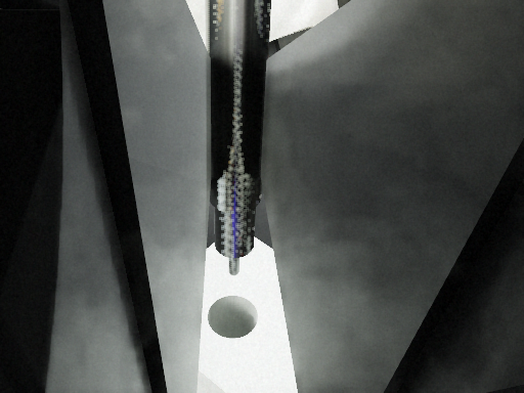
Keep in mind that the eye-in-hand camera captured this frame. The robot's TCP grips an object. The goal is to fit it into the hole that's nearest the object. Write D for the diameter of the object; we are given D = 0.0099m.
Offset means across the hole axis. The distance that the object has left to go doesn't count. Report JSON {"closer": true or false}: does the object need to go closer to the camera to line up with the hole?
{"closer": false}

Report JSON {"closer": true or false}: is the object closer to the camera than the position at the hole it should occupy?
{"closer": true}

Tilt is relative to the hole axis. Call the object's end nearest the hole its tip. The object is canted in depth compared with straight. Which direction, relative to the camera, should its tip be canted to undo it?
Away from the camera

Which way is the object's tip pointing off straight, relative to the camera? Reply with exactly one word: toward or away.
toward

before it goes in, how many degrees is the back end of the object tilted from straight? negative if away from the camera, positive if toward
-4°
